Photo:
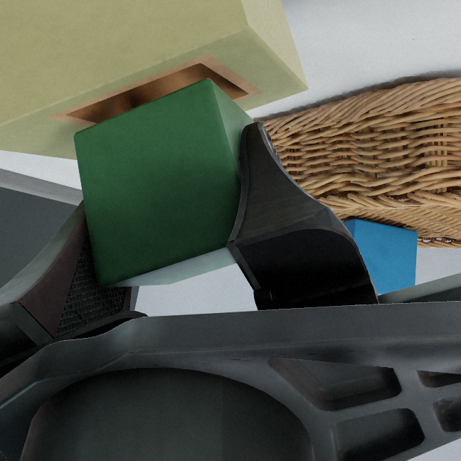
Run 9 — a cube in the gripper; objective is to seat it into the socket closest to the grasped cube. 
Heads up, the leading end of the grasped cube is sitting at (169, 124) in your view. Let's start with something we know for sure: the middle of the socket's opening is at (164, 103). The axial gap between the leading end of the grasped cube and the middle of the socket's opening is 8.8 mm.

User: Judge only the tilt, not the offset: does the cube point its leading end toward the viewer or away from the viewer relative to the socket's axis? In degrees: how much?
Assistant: 7° away
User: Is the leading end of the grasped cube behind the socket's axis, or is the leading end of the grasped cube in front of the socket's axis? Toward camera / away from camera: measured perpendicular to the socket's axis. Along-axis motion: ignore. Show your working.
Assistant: Leading end at (169, 124), socket at (164, 103)
Gap along the axis ≈ 8.8 mm
Pushed straight in, it lands at (164, 101)
Its miss has a component of 1.9 px toward the viewer
Scale that way ≈ 0.81 px/mm
Offset = 1.9 / 0.81 = 2.3 mm
Answer: In front
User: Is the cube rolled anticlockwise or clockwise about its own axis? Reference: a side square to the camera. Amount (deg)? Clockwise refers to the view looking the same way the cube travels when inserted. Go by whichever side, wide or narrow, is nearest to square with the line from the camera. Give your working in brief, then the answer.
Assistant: Across its leading end, its midline runs from (109, 149) to (233, 98)
Square to the camera, that would run from (101, 142) to (237, 107)
So it's rolled about 19° anticlockwise
Answer: 19° anticlockwise
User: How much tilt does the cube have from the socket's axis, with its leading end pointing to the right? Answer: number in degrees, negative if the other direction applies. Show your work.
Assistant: Leading end at (169, 124)
30 mm back along its center line: (190, 205)
If it were straight, that would be at (189, 207)
The difference has a component of 1.9 px to the right
At about 2.97 px/mm, that's 1.9 / 2.97 = 0.6 mm
Its rear end leans asin(0.6 / 30) = 1° that way, so its leading end points to the left
Answer: -1
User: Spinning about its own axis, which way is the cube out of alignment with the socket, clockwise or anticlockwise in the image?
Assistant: It's out clockwise.
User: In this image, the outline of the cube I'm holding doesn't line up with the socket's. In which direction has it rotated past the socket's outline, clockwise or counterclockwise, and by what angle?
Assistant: Clockwise, 3°.
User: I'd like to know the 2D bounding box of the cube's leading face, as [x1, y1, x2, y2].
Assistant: [70, 74, 253, 161]
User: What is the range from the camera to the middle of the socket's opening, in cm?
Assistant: 19.3 cm
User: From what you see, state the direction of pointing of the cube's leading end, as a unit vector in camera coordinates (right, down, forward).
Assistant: [-0.26, -0.89, 0.38]
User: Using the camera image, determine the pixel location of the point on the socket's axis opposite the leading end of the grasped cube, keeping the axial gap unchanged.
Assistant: (169, 126)
